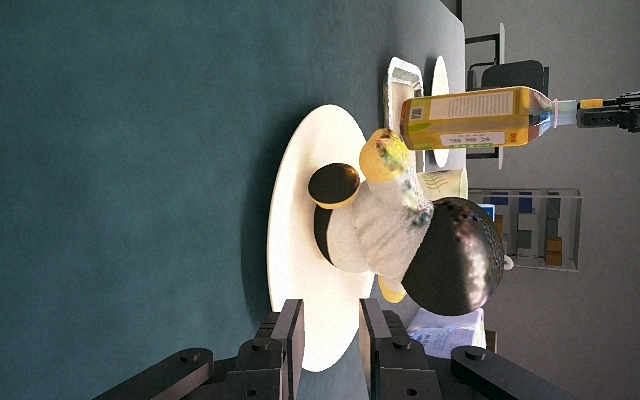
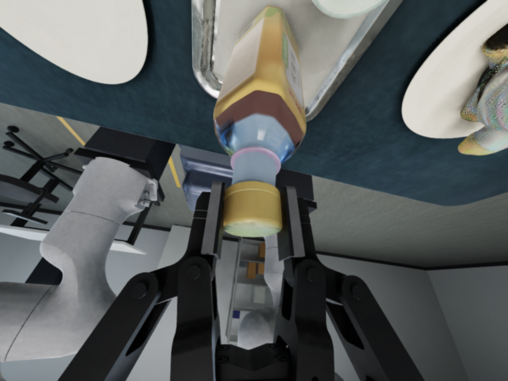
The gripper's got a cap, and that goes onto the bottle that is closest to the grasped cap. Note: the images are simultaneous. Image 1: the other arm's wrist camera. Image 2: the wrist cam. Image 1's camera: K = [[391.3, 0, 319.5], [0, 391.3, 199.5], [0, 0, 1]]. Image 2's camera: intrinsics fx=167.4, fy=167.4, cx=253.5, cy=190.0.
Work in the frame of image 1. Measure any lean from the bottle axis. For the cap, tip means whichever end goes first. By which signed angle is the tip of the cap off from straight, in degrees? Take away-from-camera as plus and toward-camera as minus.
+6°
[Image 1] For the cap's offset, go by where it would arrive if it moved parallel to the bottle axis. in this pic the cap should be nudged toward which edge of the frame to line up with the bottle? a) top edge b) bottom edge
a
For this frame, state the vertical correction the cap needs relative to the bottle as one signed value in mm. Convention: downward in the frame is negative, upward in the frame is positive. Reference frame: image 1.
+3.3 mm
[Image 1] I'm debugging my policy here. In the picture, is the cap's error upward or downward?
Downward
